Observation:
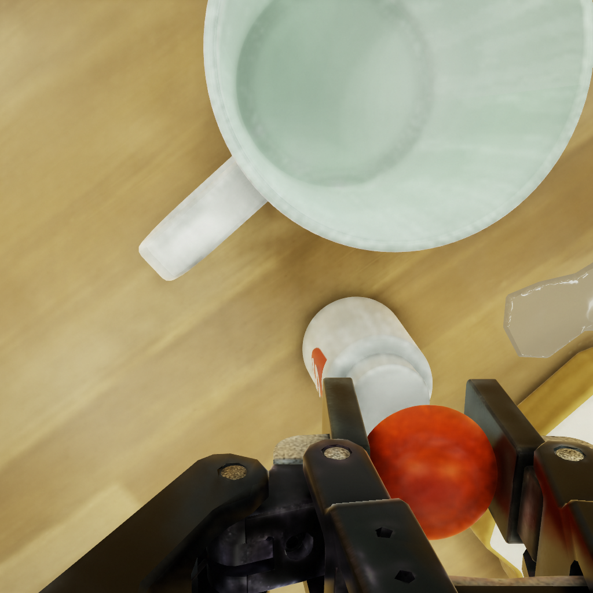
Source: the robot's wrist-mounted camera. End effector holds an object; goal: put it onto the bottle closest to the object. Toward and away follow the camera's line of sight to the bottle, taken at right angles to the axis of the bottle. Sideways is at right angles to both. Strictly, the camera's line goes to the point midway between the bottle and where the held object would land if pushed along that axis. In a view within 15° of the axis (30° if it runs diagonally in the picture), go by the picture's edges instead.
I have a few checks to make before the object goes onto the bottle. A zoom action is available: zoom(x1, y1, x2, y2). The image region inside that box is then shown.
zoom(280, 290, 550, 560)
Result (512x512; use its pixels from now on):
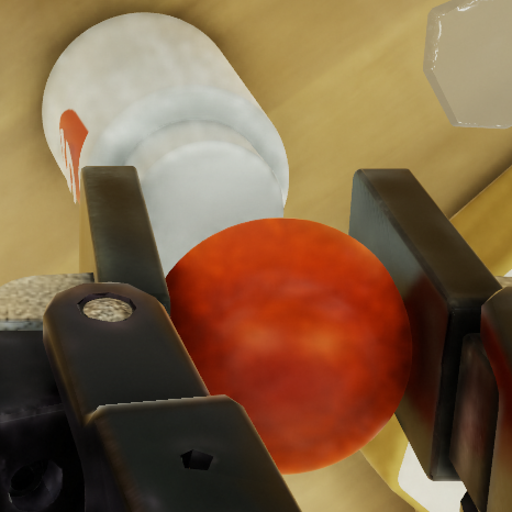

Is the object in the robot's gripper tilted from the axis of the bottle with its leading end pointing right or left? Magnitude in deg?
6° right

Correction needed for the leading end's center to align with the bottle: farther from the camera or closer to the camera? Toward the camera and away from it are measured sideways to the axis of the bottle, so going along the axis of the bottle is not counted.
closer
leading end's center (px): (272, 332)
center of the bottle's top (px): (207, 217)
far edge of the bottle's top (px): (245, 279)
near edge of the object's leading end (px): (211, 232)
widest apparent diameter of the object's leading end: 258 px
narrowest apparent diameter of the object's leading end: 225 px
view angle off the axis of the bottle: 27°
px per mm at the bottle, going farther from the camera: 6.6
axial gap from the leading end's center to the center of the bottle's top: 29.0 mm
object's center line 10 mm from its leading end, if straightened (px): (299, 376)
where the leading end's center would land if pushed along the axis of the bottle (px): (211, 231)
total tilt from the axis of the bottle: 6°
